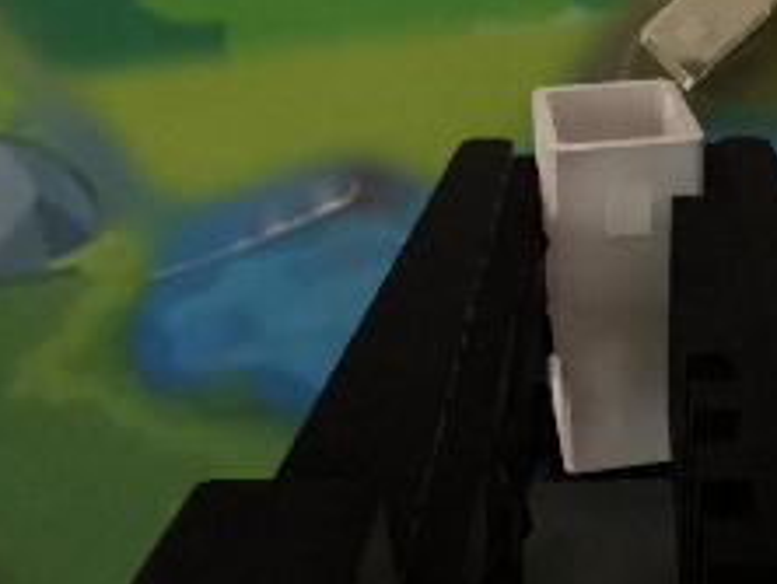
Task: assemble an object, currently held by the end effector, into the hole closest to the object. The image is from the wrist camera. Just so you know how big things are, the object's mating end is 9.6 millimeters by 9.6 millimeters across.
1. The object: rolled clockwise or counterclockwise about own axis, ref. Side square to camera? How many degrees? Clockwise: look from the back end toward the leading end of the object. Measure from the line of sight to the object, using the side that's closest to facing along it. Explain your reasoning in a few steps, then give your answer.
Across its leading end, its midline runs from (558, 431) to (673, 416)
Square to the camera, that would run from (558, 424) to (674, 422)
So it's rolled about 9° counterclockwise
Final answer: counterclockwise, 9°
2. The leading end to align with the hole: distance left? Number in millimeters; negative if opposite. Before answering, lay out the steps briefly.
Leading end at (616, 423), hole at (612, 441)
Gap along the axis ≈ 2.5 mm
Pushed straight in, it lands at (616, 454)
Its miss has a component of 3.9 px right
Scale that way ≈ 12.92 px/mm
Offset = 3.9 / 12.92 = 0.3 mm
Final answer: 0.3
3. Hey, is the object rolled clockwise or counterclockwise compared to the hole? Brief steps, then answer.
Across its leading end, its midline runs from (558, 431) to (673, 416)
Matched to the hole, that would run from (558, 424) to (674, 422)
So it's rolled about 9° counterclockwise
Final answer: counterclockwise
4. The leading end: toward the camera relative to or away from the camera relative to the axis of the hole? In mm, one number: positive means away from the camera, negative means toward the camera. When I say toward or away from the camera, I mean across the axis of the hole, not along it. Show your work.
Leading end at (616, 423), hole at (612, 441)
Gap along the axis ≈ 2.5 mm
Pushed straight in, it lands at (616, 454)
Its miss has a component of 13.6 px toward the camera
Scale that way ≈ 6.19 px/mm
Offset = 13.6 / 6.19 = 2.2 mm
Final answer: -2.2
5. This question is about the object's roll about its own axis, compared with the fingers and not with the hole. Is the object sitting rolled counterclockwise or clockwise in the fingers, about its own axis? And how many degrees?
counterclockwise, 10°
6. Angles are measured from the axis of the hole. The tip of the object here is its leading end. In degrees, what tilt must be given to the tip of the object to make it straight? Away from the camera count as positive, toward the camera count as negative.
-17°
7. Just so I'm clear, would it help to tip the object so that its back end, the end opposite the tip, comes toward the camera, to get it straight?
No
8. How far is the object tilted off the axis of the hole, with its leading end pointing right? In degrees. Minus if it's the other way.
0
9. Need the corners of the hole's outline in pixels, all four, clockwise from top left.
(540, 408), (683, 405), (696, 478), (529, 482)
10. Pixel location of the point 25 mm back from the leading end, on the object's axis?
(614, 126)
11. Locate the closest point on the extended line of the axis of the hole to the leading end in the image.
(612, 410)
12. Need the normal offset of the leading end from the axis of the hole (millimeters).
2.2 mm
